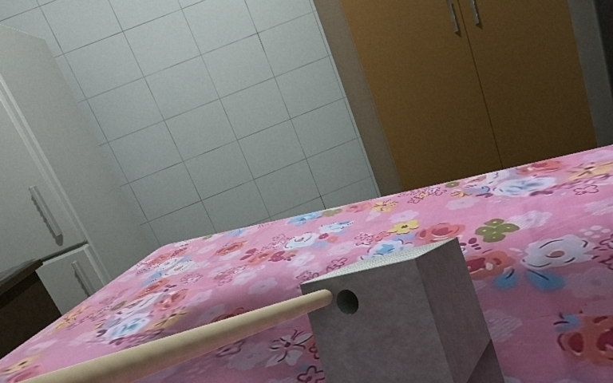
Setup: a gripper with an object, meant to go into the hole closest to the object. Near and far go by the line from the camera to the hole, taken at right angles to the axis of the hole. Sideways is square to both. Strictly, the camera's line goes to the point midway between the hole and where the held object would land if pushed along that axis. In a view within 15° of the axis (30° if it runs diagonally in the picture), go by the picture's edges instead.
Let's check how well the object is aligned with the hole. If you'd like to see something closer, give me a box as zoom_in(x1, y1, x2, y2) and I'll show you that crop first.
zoom_in(270, 250, 380, 360)
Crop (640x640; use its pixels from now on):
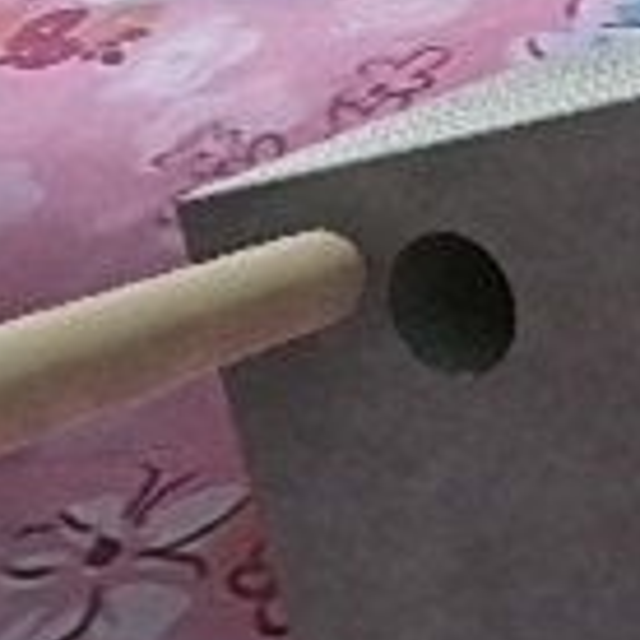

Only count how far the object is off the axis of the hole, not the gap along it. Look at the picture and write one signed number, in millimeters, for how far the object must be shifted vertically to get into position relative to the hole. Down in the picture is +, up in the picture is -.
+4 mm

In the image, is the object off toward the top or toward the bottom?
Top

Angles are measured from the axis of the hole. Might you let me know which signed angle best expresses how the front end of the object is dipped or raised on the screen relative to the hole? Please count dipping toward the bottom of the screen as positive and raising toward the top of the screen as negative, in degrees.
+4°

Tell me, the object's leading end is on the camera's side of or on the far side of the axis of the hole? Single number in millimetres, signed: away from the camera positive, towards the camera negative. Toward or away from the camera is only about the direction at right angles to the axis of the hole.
4

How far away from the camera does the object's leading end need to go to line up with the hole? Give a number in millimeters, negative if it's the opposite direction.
-4
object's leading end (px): [336, 270]
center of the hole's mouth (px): [450, 304]
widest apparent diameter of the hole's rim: 154 px
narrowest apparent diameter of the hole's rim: 122 px
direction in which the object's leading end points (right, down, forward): [0.59, 0.03, 0.81]
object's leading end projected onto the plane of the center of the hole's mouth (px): [352, 263]
